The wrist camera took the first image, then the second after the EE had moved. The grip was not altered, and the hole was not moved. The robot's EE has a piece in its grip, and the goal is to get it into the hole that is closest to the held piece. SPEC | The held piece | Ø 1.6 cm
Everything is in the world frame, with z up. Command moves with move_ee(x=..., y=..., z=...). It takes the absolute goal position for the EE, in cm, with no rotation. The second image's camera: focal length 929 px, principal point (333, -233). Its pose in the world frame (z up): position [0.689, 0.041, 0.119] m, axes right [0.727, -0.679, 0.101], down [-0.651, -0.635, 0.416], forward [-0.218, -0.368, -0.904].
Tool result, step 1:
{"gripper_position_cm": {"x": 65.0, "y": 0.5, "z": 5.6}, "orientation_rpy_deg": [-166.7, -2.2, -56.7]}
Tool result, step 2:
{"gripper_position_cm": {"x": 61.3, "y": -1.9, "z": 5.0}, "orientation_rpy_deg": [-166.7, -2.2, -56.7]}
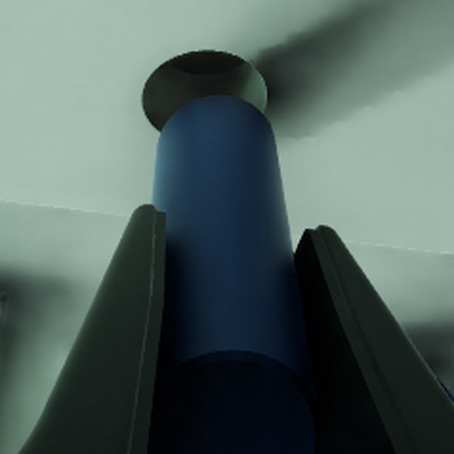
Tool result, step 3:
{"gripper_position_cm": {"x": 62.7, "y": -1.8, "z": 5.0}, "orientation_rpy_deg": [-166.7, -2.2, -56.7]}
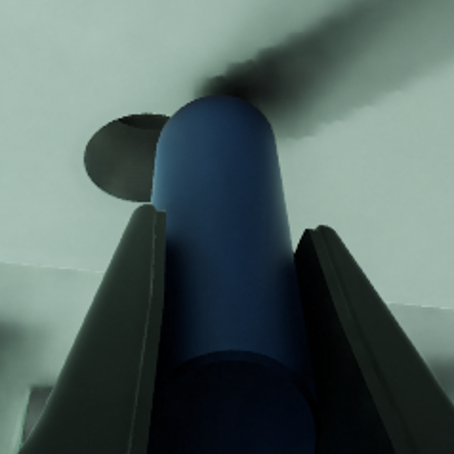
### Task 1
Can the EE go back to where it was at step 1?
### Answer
move_ee(x=65.0, y=0.5, z=5.6)
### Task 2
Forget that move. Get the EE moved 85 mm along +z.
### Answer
move_ee(x=62.7, y=-1.8, z=13.5)
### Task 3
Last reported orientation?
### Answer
[-166.7, -2.2, -56.7]
